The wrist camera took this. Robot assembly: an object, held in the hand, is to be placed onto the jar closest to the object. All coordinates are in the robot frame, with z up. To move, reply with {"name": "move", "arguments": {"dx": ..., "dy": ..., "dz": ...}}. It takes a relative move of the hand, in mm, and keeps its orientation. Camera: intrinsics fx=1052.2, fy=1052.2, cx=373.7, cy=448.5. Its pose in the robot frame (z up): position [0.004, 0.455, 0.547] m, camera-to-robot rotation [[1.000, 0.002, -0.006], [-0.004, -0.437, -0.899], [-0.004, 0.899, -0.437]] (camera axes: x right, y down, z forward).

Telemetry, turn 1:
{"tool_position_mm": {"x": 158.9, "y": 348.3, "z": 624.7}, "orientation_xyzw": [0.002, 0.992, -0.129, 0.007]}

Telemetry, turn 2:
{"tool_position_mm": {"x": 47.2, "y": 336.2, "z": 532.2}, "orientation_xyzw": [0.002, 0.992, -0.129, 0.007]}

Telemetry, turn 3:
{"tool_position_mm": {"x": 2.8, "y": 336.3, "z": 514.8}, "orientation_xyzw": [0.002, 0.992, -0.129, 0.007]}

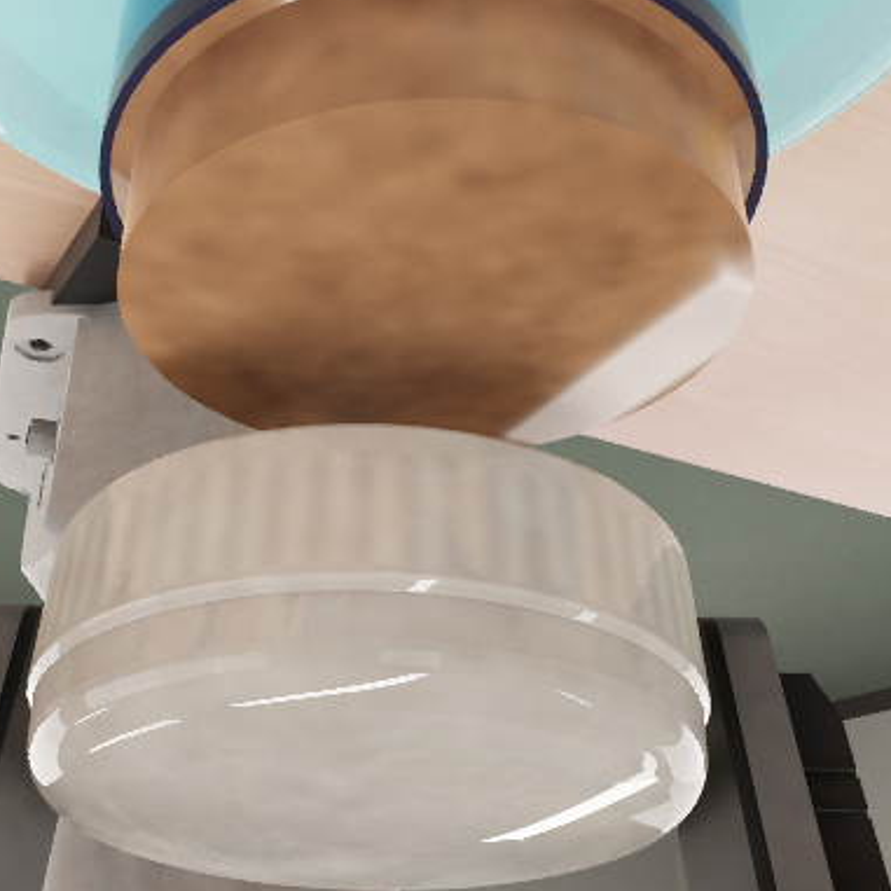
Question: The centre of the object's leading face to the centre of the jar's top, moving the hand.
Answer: {"name": "move", "arguments": {"dx": 6.2, "dy": 25.7, "dz": -21.0}}
